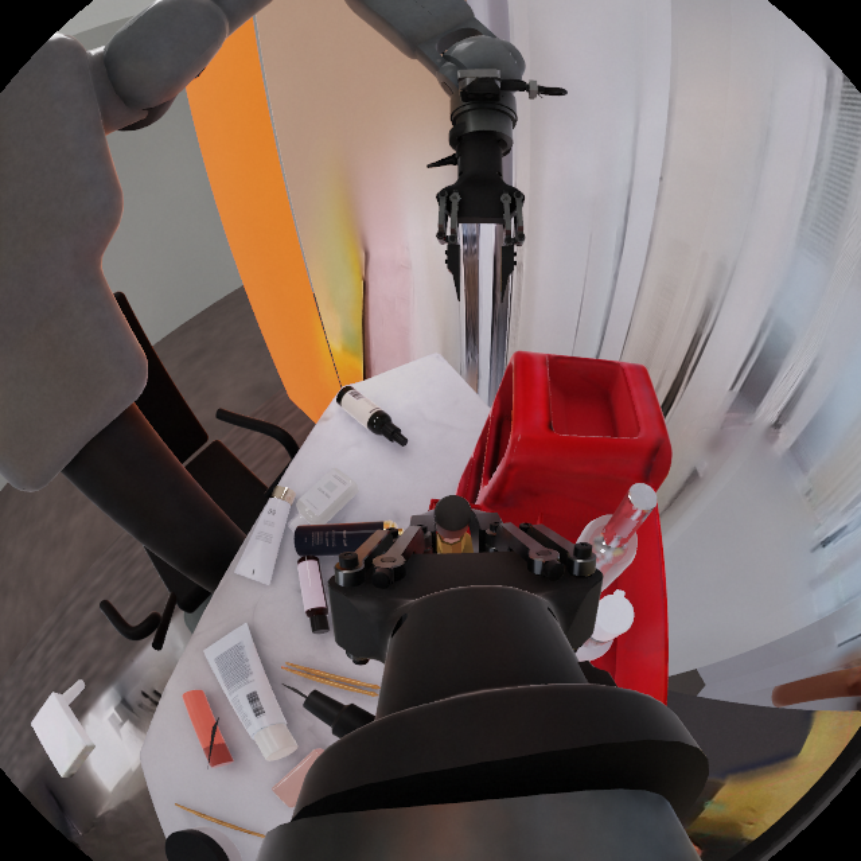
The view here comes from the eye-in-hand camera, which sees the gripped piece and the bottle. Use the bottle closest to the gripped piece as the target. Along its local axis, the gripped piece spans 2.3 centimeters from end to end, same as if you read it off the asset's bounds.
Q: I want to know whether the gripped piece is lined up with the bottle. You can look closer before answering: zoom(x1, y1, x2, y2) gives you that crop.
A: zoom(400, 460, 540, 600)
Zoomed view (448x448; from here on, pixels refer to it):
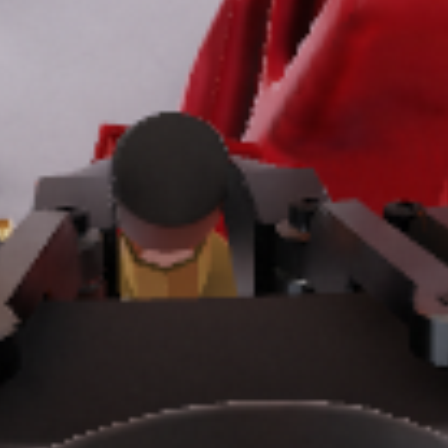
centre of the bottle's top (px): (164, 233)
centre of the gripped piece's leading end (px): (167, 199)
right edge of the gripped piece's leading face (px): (222, 196)
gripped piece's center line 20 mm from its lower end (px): (170, 172)
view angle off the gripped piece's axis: 15 degrees
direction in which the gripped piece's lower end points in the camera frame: [0.02, 0.48, 0.88]
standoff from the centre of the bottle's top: 4 mm
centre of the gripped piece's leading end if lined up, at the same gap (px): (163, 223)
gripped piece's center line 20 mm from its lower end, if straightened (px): (164, 149)
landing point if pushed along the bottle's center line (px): (167, 209)
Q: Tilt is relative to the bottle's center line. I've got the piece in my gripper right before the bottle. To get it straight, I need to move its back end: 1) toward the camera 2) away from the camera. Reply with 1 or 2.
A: 2
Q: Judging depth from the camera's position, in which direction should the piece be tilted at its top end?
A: Away from the camera's position
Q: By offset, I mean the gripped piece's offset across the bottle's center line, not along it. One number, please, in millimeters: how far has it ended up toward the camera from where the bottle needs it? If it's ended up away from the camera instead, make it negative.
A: -5 mm
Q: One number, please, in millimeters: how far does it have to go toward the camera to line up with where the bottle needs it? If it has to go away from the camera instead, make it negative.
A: +5 mm
